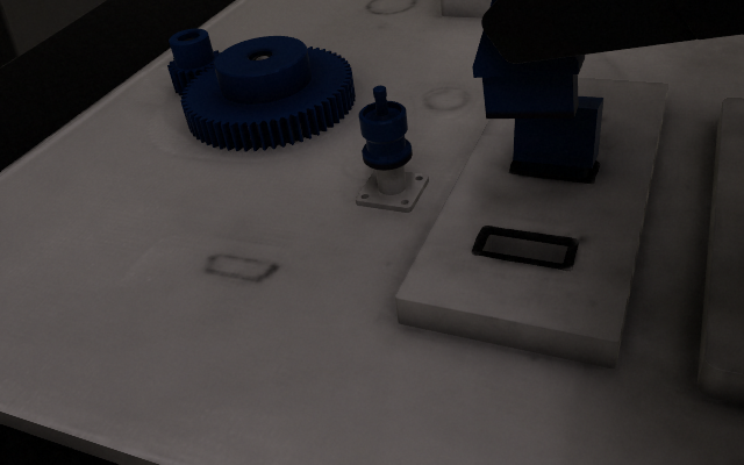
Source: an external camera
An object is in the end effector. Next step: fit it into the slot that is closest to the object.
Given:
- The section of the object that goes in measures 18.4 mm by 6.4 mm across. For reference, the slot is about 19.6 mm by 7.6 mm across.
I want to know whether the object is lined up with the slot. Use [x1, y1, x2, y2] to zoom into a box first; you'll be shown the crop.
[360, 50, 680, 370]
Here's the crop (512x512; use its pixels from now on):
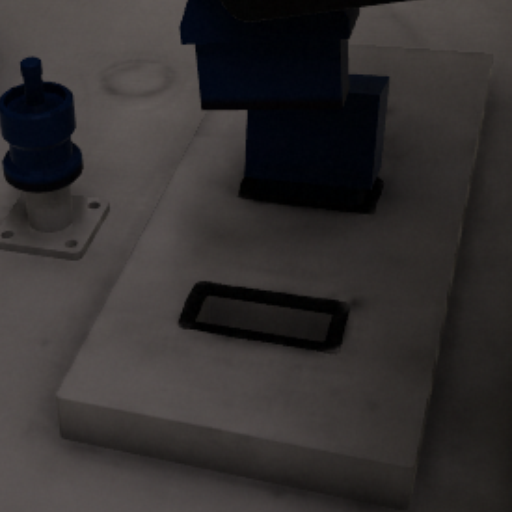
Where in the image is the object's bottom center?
(274, 99)
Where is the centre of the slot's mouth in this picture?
(263, 315)
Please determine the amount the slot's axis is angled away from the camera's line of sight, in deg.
50°
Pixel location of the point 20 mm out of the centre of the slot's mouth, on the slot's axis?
(265, 205)
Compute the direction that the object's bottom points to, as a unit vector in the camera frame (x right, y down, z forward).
[0.18, 0.84, 0.51]
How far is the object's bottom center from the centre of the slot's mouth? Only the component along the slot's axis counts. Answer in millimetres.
35.2 mm
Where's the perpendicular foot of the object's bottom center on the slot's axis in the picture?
(267, 109)
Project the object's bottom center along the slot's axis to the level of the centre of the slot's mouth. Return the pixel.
(269, 305)
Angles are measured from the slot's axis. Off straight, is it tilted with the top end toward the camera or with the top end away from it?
Top away
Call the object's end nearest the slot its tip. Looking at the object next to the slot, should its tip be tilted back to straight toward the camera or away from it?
Its tip should be tilted back away from the camera.
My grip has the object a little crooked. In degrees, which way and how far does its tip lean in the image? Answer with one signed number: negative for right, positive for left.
-5°
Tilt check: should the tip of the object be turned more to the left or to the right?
left
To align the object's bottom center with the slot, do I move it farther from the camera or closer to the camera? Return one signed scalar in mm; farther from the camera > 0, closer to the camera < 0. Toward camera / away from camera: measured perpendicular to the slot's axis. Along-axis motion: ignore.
-2.5
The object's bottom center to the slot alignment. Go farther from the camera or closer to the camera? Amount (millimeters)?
closer, 2.5 mm
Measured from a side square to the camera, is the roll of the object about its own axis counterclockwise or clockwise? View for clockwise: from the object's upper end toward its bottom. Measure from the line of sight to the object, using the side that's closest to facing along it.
clockwise
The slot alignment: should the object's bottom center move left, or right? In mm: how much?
left, 0.9 mm
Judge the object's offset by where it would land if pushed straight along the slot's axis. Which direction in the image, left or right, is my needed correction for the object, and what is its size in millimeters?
Left, 0.9 mm
